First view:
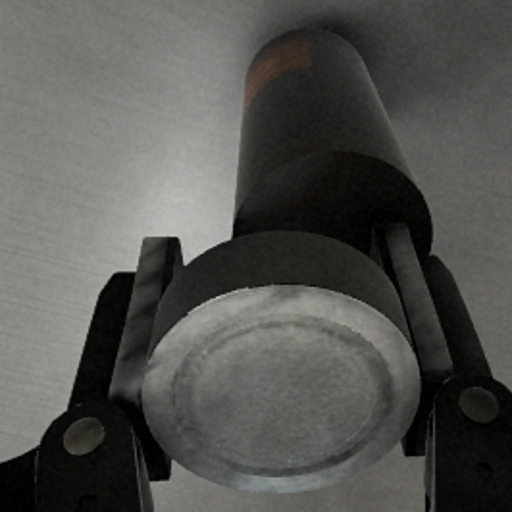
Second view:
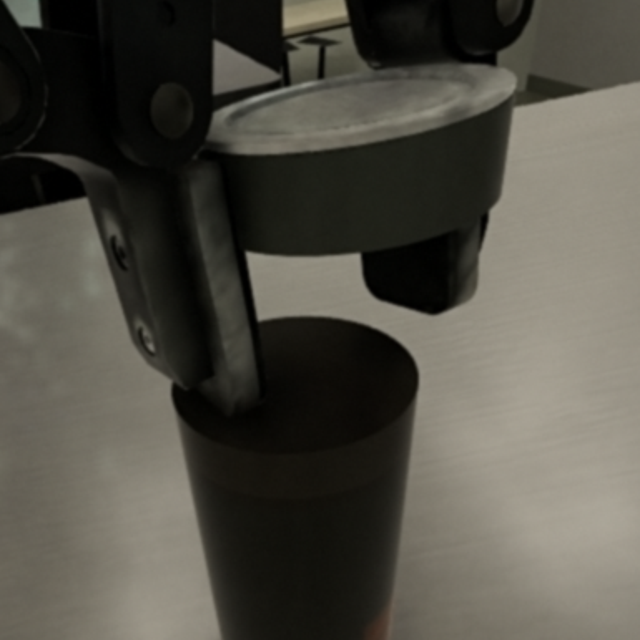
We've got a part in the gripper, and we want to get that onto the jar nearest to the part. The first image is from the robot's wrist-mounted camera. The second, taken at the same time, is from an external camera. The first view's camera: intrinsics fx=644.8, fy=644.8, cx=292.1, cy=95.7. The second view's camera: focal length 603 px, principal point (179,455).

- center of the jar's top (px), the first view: (332,242)
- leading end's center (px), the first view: (280,334)
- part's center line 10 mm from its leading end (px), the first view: (282,384)
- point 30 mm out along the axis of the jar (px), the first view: (352,352)
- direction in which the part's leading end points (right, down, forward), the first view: [-0.05, -0.41, 0.91]
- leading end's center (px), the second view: (345,201)
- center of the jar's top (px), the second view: (289,375)
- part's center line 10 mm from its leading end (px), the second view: (343,124)
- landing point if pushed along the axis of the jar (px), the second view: (342,350)
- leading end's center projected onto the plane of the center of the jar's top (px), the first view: (277,244)
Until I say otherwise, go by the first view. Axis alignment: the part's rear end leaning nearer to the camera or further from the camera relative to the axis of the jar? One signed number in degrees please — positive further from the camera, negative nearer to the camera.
3
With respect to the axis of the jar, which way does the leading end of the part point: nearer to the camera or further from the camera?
nearer
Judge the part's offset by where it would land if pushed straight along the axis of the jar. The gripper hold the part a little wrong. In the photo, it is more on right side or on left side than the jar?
Left side
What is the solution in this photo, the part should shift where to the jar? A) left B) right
B
